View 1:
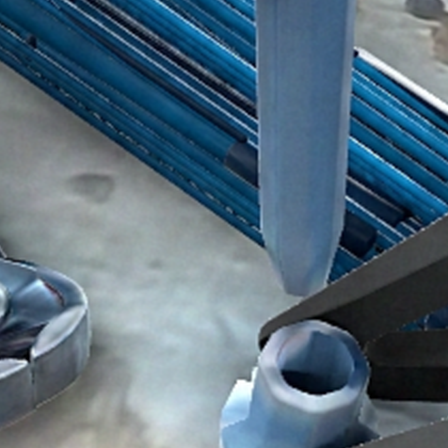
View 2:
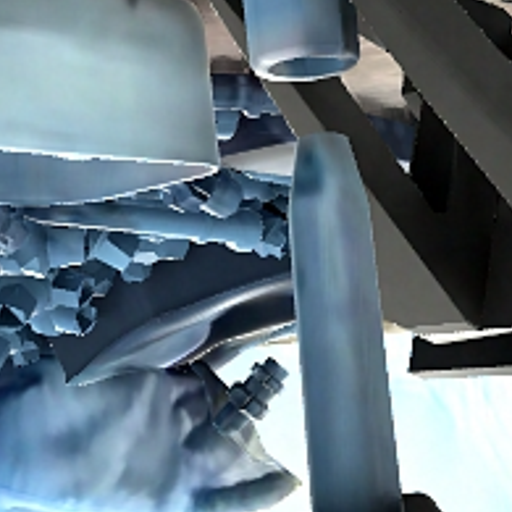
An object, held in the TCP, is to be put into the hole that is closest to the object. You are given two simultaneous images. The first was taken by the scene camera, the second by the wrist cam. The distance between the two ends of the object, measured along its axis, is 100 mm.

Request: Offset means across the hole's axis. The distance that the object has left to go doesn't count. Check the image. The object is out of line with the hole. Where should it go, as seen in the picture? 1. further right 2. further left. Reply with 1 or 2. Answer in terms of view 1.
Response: 1
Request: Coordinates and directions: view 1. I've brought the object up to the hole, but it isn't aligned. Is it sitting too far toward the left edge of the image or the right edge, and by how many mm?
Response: The left edge, 4.2 mm
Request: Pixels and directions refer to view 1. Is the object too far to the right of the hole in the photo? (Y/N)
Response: N
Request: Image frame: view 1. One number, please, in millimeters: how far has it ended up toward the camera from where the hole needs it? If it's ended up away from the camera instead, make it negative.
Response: -4.3 mm
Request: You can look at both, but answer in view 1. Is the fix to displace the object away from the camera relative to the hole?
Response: No
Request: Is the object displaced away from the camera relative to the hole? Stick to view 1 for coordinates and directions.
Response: Yes
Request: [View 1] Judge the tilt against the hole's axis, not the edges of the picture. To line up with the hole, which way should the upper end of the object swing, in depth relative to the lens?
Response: Toward the lens
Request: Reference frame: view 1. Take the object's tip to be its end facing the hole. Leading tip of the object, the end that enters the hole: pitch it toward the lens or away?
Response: Away
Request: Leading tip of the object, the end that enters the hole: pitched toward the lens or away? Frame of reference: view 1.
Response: Toward the lens
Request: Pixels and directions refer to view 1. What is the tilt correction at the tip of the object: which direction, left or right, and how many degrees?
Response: Left, 7°
